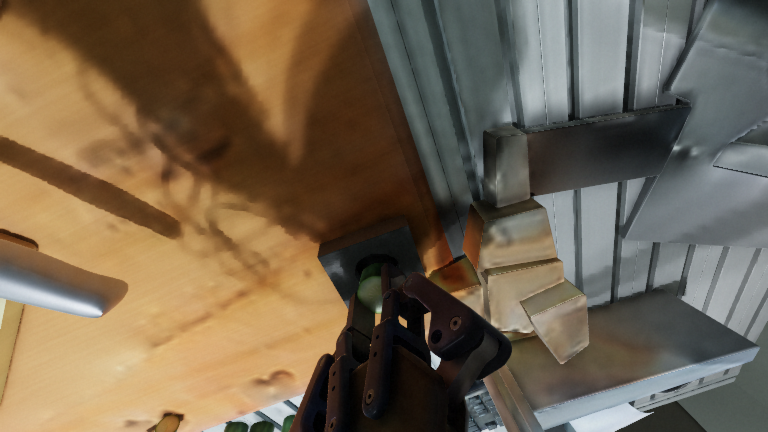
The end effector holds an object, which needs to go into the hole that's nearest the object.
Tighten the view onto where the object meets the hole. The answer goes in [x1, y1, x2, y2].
[330, 230, 430, 330]
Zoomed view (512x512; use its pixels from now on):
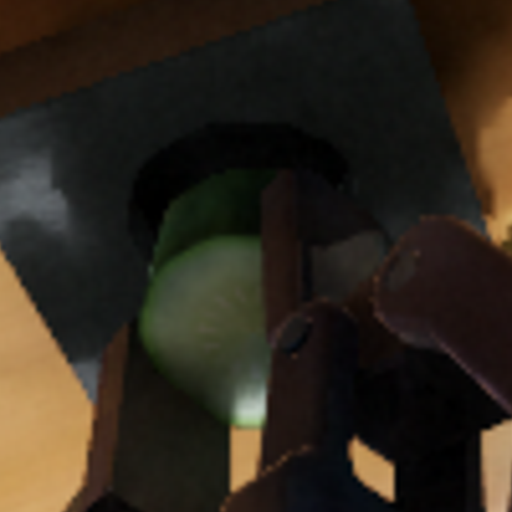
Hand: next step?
Swing the object's rear end 8° right and 11° farther from the camera, pivoting on its leading end. Shift the object 2 mm left and 5 mm closer to the camera. Then push it straight in.
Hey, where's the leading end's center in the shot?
(259, 261)
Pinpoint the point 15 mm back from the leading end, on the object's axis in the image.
(253, 313)
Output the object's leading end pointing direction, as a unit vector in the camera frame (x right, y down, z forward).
[0.05, -0.30, 0.95]
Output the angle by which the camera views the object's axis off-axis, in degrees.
33°
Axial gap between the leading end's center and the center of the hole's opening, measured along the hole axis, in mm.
7 mm
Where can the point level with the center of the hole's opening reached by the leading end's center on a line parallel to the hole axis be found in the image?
(255, 235)
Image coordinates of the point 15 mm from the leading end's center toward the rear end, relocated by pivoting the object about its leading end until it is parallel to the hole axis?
(269, 326)
